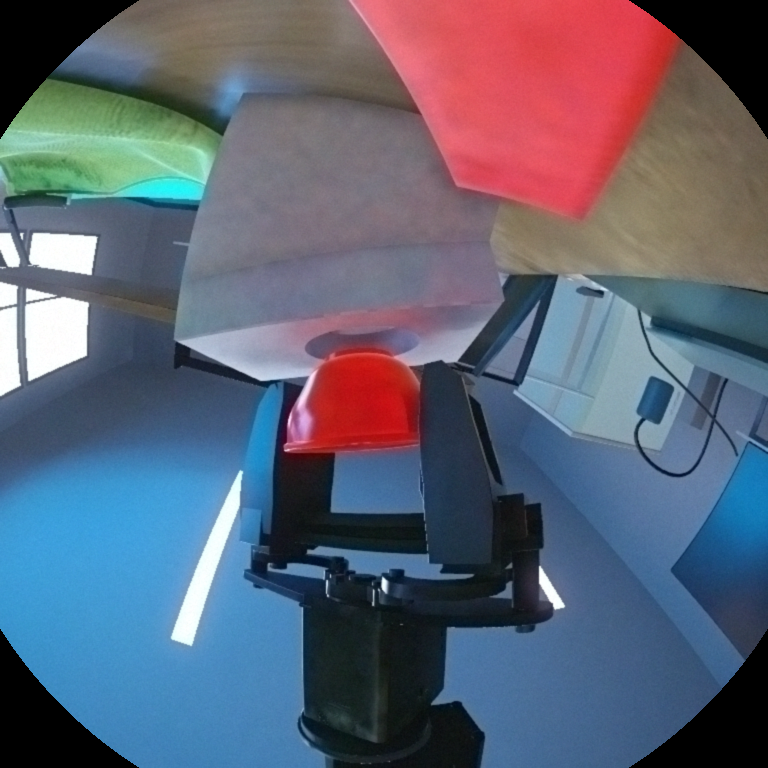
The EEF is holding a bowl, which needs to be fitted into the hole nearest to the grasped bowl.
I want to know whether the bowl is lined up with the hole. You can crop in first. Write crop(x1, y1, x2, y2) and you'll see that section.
crop(200, 300, 430, 530)
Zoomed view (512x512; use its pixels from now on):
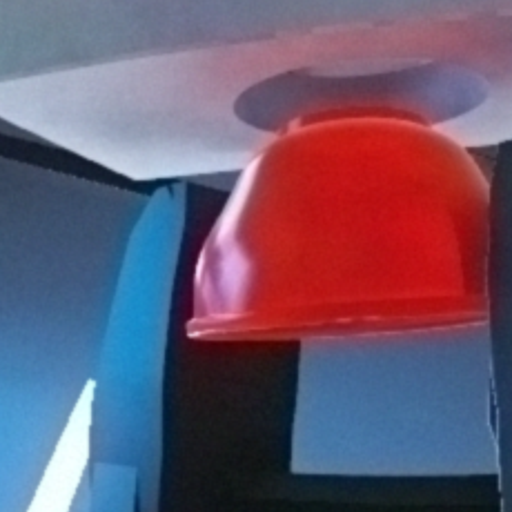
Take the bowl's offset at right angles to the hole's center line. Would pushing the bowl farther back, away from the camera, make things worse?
No
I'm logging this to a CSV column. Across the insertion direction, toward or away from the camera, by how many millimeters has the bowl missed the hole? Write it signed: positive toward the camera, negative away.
6.8
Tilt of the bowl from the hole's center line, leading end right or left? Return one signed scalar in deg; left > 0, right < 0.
-1
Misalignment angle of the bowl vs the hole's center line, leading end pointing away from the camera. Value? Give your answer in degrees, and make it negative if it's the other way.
4
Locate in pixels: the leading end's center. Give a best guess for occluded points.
(354, 134)
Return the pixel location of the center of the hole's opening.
(362, 104)
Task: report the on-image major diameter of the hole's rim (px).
257 px
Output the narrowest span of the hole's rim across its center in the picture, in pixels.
77 px
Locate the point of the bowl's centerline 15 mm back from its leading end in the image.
(361, 240)
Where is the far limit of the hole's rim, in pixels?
(363, 136)
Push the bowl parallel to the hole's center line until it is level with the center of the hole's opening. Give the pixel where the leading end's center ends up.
(351, 90)
